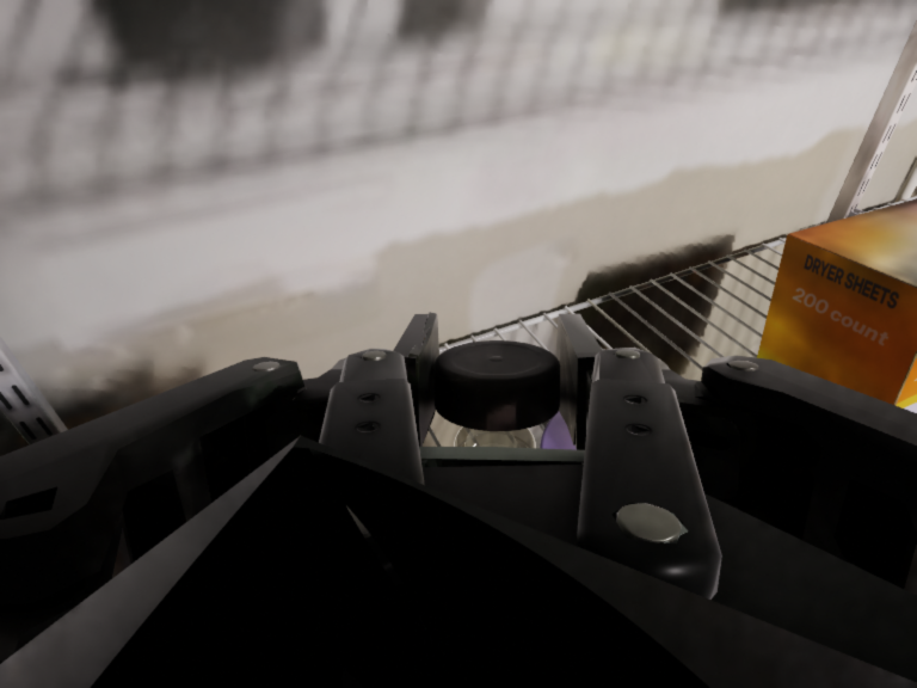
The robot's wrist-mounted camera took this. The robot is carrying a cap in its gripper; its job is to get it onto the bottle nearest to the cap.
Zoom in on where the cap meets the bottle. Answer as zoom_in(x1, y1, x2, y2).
zoom_in(320, 310, 630, 620)
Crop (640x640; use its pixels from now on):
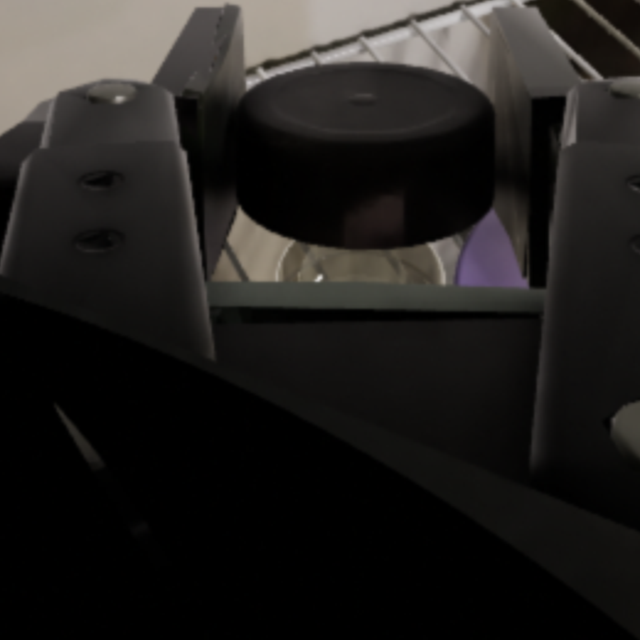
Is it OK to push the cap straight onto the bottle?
Not yet. Swing the cap's back end 22° toward the camera, pivoting on its leading end. Move the cap 13.3 mm away from the camera. Then guide it straight on.
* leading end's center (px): [364, 191]
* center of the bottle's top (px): [360, 273]
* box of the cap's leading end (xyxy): [236, 142, 493, 251]
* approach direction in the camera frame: [0.03, 0.76, 0.64]
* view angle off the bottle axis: 40°
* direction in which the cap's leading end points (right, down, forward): [0.02, 0.95, 0.32]
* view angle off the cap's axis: 65°
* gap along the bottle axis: 30.8 mm
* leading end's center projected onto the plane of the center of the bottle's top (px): [360, 350]
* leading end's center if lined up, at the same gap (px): [364, 115]
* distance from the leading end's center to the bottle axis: 13.3 mm
